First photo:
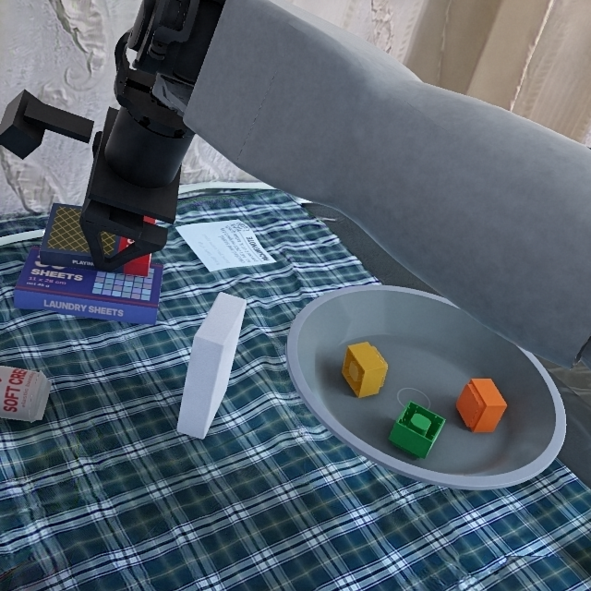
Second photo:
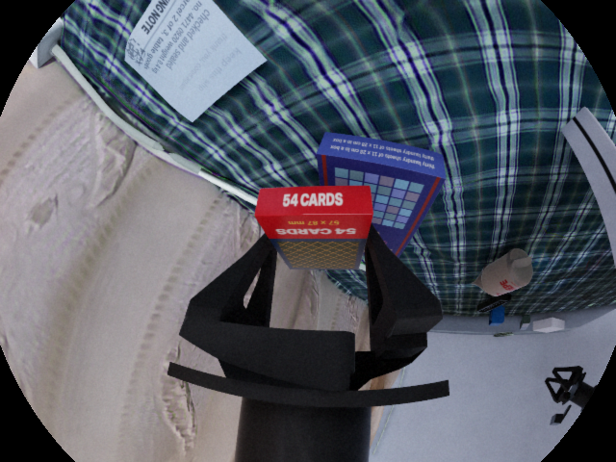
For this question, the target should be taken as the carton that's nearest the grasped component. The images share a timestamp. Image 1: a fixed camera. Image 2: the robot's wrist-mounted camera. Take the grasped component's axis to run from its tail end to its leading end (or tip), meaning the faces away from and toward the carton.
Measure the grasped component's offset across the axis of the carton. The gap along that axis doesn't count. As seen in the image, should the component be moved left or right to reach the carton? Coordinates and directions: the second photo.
Right
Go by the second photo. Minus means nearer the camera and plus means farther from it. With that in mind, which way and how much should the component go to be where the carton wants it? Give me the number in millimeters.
-3 mm
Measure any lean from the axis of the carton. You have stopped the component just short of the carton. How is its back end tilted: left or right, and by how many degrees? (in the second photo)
Right, 14°
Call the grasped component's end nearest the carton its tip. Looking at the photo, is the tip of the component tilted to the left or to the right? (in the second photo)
To the left.
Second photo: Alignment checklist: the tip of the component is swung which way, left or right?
left
